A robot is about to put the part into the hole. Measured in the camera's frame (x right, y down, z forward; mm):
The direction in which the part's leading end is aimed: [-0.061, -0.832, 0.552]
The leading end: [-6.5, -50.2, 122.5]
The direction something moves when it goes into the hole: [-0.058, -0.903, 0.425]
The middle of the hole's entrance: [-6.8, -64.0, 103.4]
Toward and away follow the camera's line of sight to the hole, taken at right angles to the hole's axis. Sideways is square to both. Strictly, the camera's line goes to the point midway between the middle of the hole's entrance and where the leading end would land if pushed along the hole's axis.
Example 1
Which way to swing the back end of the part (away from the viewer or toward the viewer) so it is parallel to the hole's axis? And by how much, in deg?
8 degrees away

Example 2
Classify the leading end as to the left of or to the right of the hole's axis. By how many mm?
0.3 mm right

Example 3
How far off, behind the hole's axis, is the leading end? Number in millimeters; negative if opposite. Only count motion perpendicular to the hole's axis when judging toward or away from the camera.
23.2
